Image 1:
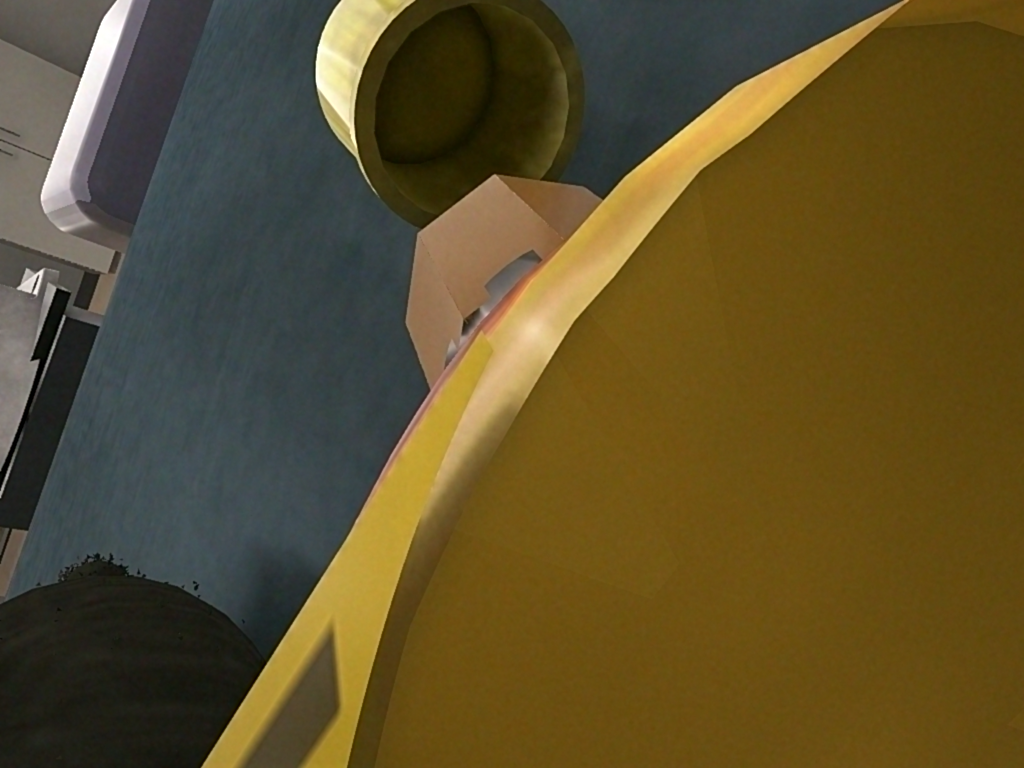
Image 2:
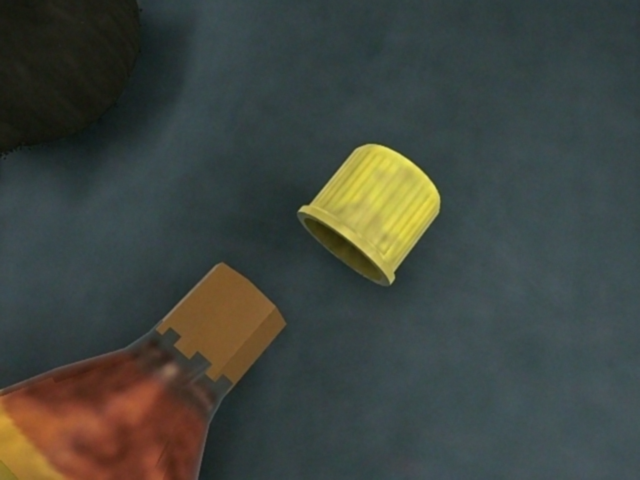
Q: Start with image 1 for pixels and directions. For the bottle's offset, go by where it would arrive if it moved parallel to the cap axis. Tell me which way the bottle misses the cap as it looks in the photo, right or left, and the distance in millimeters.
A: Left, 6.1 millimeters
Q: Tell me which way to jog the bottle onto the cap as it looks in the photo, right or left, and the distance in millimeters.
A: Right, 6.1 millimeters
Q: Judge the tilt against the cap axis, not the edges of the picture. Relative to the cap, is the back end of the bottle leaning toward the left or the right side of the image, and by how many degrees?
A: Toward the left side, 10 degrees
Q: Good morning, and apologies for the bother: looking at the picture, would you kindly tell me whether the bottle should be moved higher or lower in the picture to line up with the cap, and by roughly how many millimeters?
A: Higher, by 11.5 mm
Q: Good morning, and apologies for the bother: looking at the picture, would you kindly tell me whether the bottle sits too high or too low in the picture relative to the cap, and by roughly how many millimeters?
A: Too low, by 11.5 mm
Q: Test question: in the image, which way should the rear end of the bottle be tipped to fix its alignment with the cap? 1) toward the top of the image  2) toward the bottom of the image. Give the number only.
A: 2
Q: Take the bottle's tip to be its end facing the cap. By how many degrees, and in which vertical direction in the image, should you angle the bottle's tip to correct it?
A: 6° up
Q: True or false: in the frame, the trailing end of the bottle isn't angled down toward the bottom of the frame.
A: True
